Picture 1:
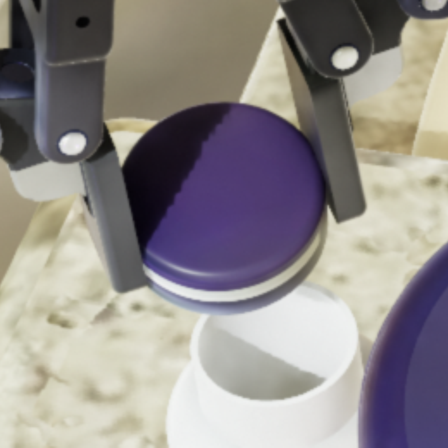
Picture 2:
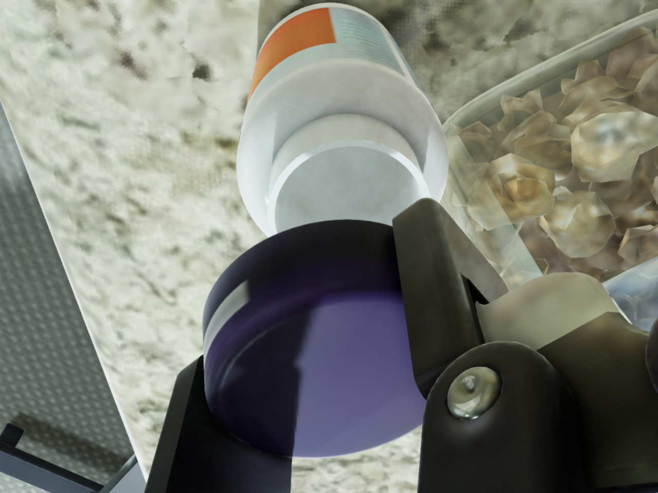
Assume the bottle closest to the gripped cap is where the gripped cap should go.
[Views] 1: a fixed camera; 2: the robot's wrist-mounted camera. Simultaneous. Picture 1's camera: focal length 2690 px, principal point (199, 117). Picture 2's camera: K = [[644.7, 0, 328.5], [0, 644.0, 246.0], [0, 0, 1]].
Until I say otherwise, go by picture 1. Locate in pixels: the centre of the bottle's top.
(273, 340)

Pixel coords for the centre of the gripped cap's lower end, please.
(225, 225)

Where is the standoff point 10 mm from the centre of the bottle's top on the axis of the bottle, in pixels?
(267, 308)

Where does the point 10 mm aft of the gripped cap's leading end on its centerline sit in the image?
(221, 199)

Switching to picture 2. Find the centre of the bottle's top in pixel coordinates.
(349, 216)

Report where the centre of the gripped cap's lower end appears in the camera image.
(327, 313)

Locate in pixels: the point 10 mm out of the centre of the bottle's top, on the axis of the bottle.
(353, 240)

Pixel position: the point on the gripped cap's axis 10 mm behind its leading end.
(338, 361)

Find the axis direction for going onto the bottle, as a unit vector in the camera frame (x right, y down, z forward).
[-0.04, -0.50, 0.86]

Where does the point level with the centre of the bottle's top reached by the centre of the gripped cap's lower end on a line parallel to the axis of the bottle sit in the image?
(320, 219)

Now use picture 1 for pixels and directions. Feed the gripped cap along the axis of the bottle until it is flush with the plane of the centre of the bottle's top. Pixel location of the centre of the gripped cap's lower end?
(245, 335)

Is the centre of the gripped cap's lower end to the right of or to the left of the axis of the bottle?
Left

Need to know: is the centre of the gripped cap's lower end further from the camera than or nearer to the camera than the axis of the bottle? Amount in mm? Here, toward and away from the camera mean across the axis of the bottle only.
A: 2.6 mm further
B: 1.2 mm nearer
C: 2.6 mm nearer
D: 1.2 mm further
A

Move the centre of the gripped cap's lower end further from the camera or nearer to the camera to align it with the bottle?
Nearer

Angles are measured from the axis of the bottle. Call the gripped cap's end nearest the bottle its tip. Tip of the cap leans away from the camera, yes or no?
Yes

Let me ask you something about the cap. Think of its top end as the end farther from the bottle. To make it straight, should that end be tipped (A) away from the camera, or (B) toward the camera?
A

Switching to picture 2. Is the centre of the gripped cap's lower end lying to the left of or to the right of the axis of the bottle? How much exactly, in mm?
Left, 5.9 mm
